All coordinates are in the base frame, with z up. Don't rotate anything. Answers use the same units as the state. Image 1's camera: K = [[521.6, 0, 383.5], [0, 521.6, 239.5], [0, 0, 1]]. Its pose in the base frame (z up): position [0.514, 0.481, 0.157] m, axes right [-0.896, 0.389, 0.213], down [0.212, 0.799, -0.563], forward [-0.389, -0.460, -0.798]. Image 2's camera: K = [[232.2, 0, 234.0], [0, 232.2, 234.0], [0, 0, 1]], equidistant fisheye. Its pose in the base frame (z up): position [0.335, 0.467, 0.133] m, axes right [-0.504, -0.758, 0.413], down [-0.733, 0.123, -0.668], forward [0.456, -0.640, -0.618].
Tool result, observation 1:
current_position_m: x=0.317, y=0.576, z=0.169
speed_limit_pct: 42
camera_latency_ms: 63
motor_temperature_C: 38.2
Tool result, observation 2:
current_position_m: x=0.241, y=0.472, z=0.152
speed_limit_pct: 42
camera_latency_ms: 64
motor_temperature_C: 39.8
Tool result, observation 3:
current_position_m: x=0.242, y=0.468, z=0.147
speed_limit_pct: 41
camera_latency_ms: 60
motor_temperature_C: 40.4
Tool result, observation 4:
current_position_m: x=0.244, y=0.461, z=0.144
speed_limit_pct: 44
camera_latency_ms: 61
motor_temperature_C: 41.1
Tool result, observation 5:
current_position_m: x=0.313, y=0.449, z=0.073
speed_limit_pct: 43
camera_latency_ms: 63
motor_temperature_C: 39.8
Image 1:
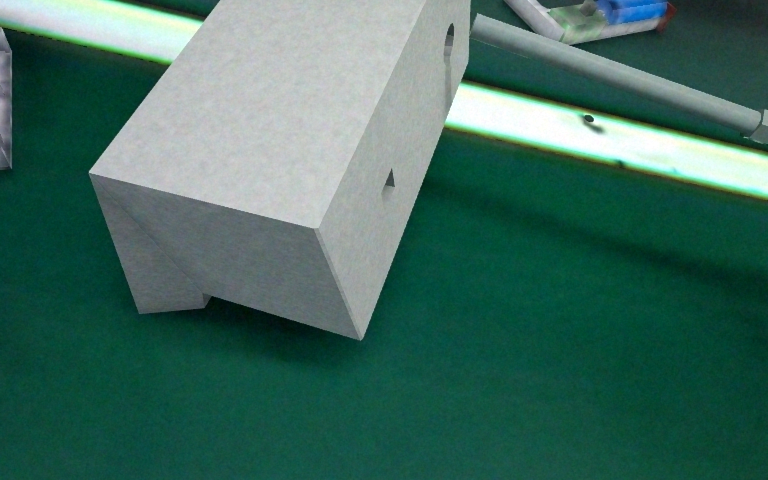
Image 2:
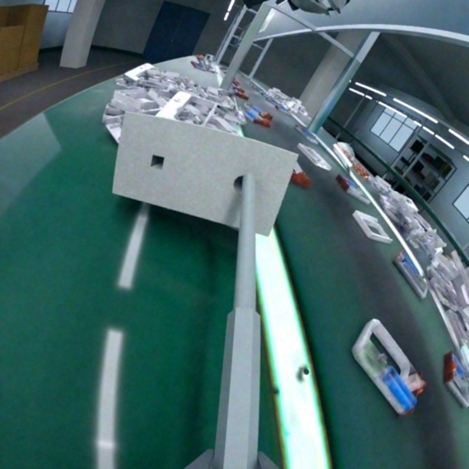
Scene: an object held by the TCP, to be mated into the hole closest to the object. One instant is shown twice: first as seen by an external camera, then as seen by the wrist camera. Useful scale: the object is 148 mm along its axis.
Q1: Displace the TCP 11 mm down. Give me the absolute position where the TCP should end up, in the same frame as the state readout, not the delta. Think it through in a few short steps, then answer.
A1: Now at x=0.313, y=0.449, z=0.073
Move by x=0.000, y=0.000, z=-0.011
x: 0.313 + 0.000 = 0.313
y: 0.449 + 0.000 = 0.449
z: 0.073 - 0.011 = 0.062
=> x=0.313, y=0.449, z=0.062
